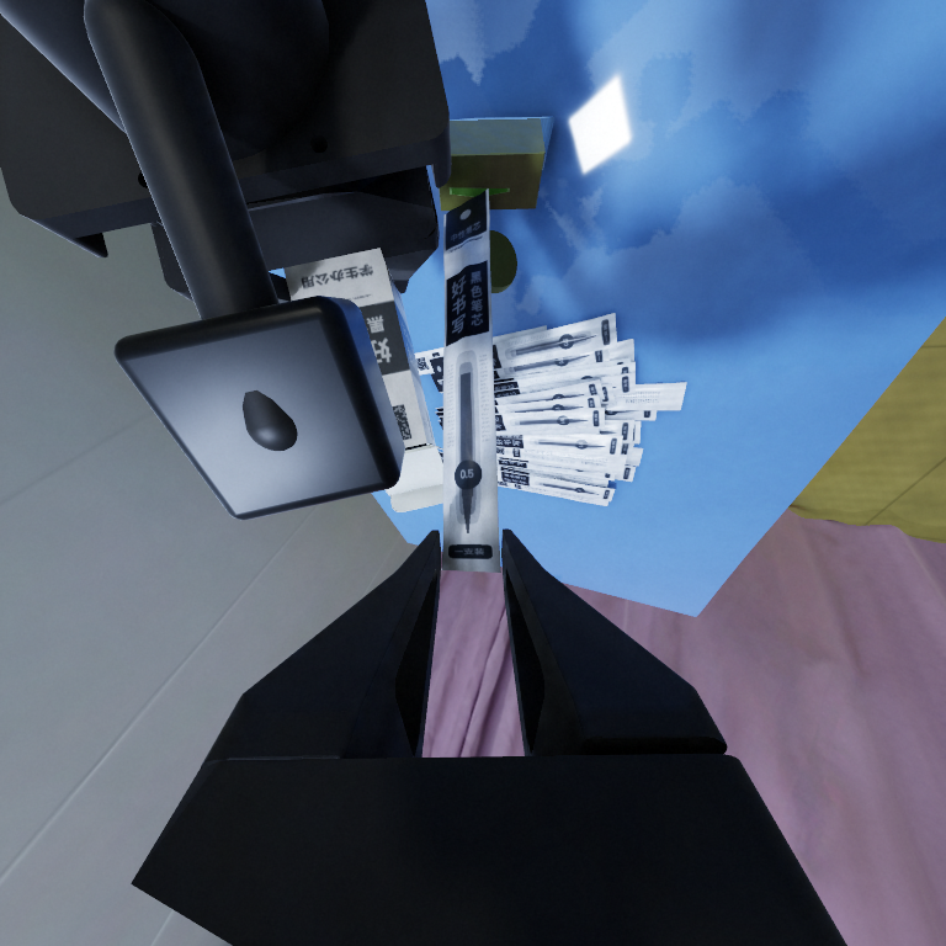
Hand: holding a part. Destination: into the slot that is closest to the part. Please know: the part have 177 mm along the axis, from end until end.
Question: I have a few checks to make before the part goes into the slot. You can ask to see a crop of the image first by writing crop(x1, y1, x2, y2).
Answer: crop(400, 130, 660, 390)
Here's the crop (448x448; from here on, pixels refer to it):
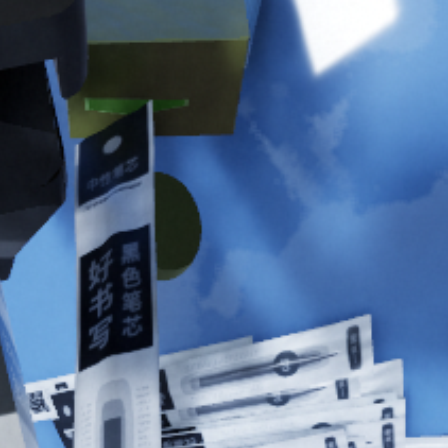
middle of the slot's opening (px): [136, 107]
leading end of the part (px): [112, 123]
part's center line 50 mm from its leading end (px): [114, 269]
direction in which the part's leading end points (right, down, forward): [-0.01, -0.98, 0.21]
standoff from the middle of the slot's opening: 6.9 mm
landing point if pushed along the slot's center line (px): [112, 108]
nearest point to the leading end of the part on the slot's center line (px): [137, 122]
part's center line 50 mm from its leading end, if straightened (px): [114, 253]
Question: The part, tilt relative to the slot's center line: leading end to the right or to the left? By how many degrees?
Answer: right, 1°
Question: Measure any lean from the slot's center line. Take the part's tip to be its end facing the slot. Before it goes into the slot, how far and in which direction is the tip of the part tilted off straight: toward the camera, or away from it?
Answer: 6° toward the camera
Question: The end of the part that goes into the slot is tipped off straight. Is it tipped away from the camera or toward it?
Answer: toward
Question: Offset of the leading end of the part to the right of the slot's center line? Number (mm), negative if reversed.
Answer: -7.3
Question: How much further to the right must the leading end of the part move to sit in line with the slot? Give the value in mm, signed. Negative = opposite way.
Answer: +7.3
